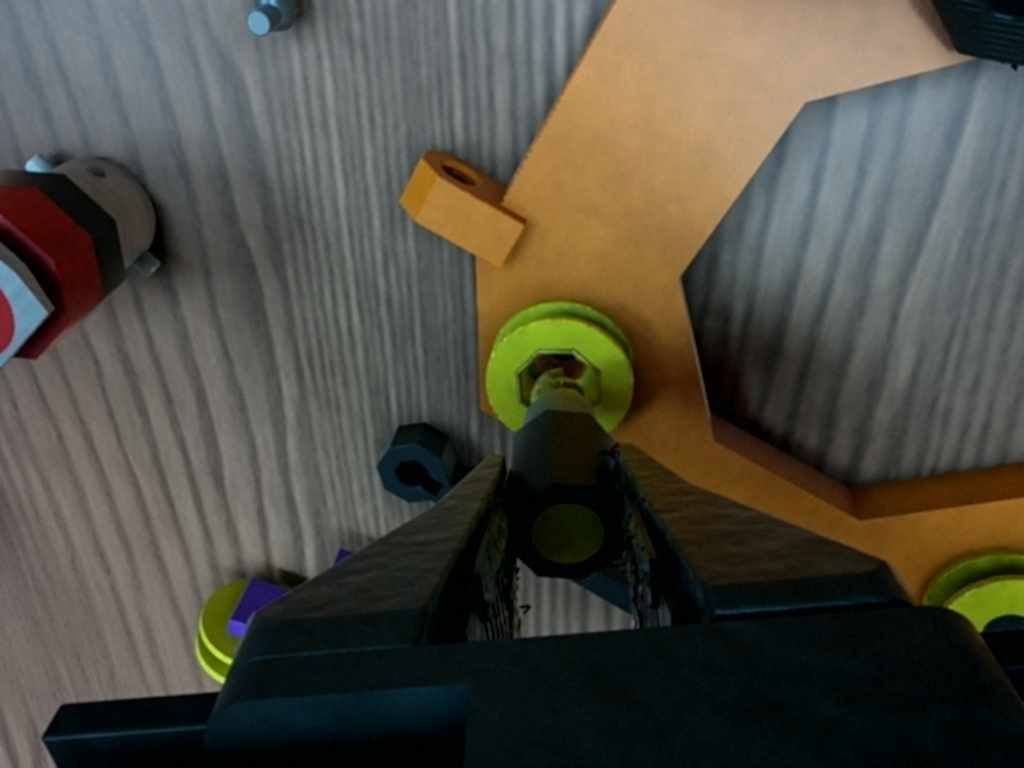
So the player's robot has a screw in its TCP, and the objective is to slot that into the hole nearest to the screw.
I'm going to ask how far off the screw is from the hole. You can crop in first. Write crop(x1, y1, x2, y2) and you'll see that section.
crop(480, 320, 710, 550)
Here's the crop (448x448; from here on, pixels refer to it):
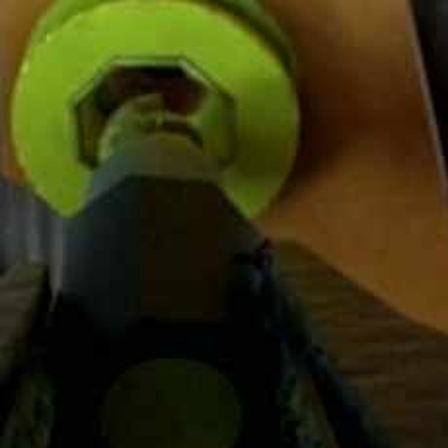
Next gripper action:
Swing the screw's tail end 6° left and 3° farther from the camera, pivoting on its leading end. Then slide it straight in.
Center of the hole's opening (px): (153, 131)
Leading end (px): (151, 136)
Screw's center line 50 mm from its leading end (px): (169, 393)
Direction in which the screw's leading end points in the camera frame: [0.01, -0.46, 0.89]
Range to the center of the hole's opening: 20.1 cm
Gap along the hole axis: 1.3 mm
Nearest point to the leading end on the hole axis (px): (152, 136)
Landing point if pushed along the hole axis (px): (151, 131)
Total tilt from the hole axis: 7°
